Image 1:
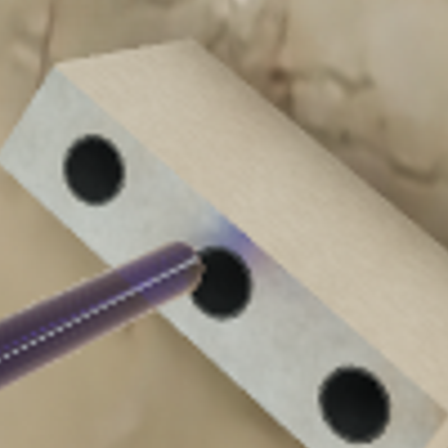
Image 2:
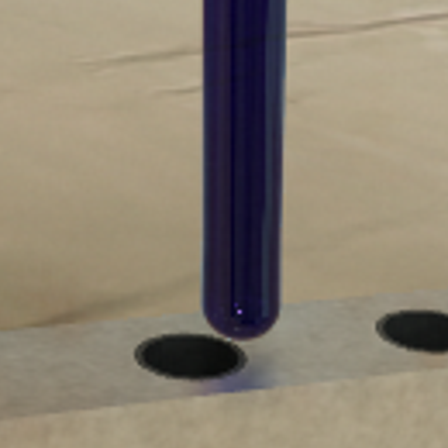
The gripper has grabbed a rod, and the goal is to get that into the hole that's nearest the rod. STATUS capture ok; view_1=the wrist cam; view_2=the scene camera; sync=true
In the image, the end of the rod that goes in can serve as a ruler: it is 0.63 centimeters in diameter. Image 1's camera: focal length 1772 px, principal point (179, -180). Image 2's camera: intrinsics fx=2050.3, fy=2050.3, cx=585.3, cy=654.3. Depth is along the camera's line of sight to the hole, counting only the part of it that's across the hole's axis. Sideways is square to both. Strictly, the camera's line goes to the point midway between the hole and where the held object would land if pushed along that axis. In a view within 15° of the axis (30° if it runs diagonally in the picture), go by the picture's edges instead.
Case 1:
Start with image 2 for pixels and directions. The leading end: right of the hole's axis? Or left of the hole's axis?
Right
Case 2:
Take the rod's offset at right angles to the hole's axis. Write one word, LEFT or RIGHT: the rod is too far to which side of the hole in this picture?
RIGHT
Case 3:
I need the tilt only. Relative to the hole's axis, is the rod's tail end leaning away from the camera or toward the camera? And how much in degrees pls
Toward, 0.6°
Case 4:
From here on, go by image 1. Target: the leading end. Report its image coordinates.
(186, 263)
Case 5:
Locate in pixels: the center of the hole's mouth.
(219, 283)
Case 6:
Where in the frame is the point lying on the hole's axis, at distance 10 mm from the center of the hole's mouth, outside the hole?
(181, 301)
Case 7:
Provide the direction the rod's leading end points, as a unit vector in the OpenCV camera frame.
[0.43, 0.02, 0.90]
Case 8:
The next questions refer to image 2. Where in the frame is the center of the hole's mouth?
(190, 356)
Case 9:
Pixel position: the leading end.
(240, 337)
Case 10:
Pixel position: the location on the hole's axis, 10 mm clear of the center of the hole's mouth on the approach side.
(193, 237)
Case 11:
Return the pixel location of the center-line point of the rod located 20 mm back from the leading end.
(243, 94)
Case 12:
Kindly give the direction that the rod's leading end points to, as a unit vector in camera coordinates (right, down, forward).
[-0.10, 0.83, 0.55]
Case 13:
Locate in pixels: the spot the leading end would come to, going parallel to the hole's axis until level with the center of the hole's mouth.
(240, 348)
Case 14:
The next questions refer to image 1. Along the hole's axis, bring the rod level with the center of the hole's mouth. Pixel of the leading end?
(190, 262)
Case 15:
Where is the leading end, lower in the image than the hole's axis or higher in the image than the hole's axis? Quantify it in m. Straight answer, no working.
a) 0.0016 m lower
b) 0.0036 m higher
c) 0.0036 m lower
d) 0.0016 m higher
b
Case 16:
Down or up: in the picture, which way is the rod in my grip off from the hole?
up
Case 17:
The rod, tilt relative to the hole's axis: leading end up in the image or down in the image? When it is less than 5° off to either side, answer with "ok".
ok
